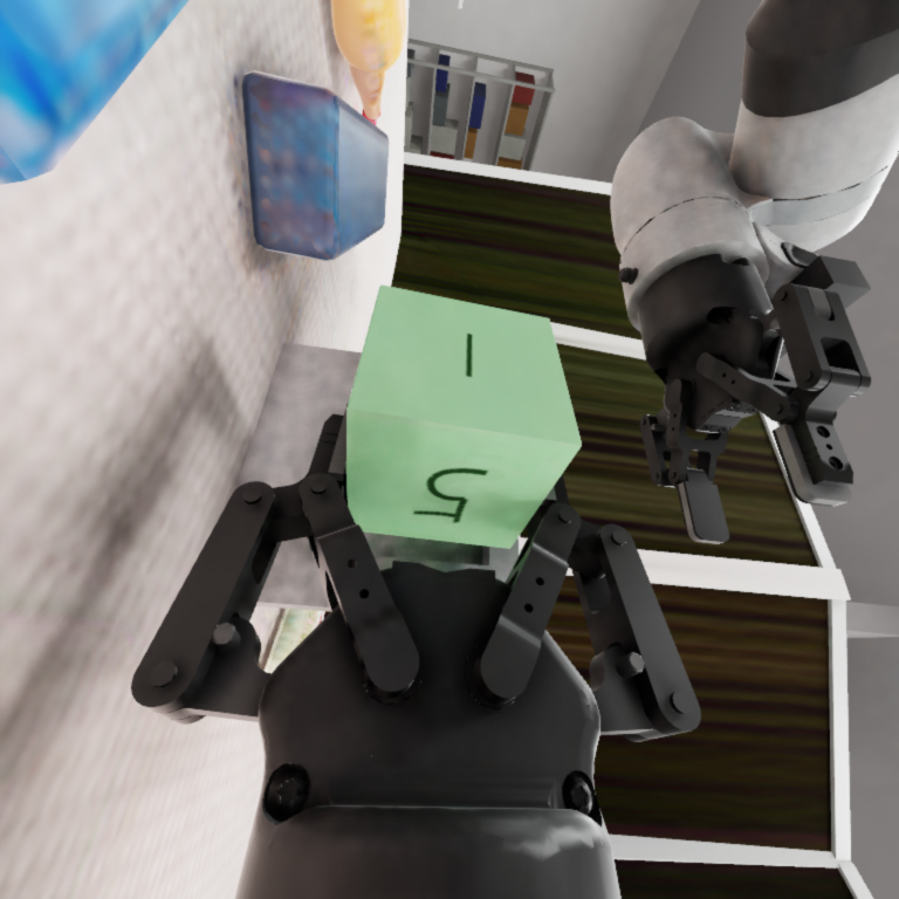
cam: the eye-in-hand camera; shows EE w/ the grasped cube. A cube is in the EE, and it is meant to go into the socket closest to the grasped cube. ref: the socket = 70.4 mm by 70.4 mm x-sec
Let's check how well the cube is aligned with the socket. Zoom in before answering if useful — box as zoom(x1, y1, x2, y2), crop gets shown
zoom(280, 260, 580, 560)
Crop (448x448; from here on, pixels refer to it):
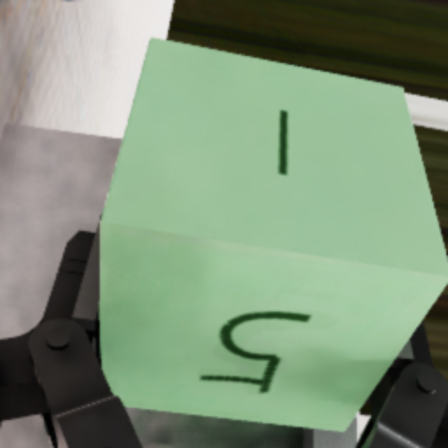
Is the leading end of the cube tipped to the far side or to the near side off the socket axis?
Near side
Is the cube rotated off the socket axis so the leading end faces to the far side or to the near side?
Near side
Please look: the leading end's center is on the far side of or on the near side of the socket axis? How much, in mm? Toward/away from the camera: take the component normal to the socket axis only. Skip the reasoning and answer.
3.4 mm to the far side
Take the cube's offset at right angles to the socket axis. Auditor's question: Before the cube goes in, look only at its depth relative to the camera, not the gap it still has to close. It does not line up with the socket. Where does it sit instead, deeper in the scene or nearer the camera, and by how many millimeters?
Deeper in the scene, 3.4 mm
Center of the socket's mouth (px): (209, 338)
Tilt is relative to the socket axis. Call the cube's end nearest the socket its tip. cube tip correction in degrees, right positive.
2
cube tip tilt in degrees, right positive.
-2
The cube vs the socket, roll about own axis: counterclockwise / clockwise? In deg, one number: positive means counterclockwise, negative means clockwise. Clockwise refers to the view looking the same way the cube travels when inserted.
0
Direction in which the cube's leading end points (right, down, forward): [-0.20, 0.63, 0.75]
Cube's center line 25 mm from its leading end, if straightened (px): (239, 284)
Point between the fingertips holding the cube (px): (244, 257)
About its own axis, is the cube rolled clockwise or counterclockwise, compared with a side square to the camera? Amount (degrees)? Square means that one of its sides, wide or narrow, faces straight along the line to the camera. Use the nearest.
10° counterclockwise
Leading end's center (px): (230, 319)
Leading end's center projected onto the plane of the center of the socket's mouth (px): (227, 332)
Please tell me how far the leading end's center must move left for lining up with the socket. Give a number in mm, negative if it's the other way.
5.4
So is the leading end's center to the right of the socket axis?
Yes
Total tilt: 14°
